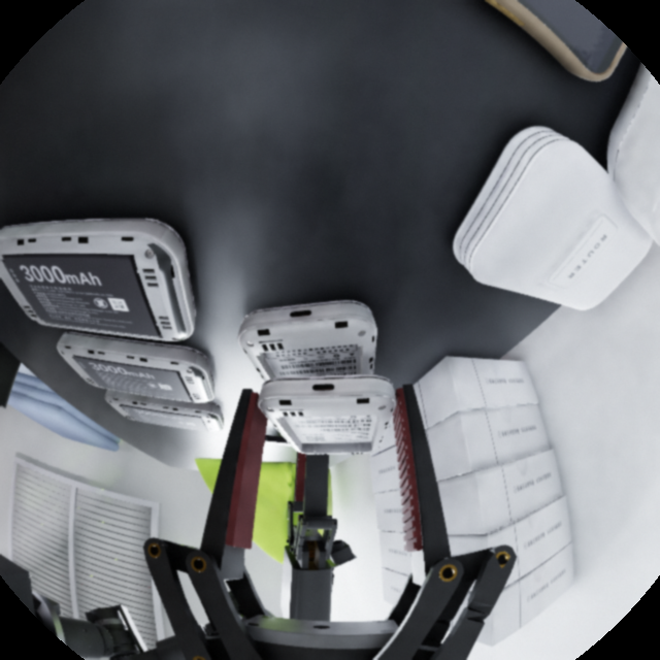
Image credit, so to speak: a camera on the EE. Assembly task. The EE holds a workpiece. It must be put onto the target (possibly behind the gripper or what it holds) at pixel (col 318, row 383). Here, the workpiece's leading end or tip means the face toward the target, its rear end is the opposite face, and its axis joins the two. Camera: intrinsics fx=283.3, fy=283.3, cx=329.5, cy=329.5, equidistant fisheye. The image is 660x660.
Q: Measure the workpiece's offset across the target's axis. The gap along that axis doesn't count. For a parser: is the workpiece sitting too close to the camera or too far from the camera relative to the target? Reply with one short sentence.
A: It is too far from the camera.
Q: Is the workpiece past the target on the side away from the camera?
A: Yes
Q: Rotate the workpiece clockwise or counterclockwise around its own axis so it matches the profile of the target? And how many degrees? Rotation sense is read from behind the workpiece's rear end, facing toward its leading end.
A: Counterclockwise, 0.8°
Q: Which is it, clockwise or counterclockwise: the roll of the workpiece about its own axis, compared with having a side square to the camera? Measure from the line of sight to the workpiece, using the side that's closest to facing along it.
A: Counterclockwise
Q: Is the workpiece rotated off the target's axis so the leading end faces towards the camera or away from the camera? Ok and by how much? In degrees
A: Away, 2.1°
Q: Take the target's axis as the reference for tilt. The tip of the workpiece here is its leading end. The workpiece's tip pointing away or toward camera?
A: away
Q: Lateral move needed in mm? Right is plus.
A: -7.4 mm
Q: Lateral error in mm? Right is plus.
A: 7.4 mm
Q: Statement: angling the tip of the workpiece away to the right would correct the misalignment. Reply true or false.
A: false
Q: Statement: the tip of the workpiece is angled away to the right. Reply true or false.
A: true
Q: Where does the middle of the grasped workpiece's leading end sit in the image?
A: (332, 414)
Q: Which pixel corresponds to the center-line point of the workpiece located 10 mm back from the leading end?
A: (332, 430)
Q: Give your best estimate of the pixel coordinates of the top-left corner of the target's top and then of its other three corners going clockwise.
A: (235, 337), (372, 324), (366, 408), (288, 414)
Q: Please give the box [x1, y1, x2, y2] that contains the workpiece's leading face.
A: [257, 370, 392, 437]
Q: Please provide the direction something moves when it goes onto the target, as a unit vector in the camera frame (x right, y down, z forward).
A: [-0.06, -0.82, 0.57]
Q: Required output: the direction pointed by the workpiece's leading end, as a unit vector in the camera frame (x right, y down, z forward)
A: [0.00, -0.80, 0.60]
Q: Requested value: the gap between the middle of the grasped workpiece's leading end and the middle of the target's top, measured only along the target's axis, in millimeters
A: 13.6 mm
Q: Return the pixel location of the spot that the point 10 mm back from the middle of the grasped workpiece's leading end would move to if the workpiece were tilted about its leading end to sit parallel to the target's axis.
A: (333, 430)
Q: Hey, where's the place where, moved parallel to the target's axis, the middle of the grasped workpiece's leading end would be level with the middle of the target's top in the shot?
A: (331, 393)
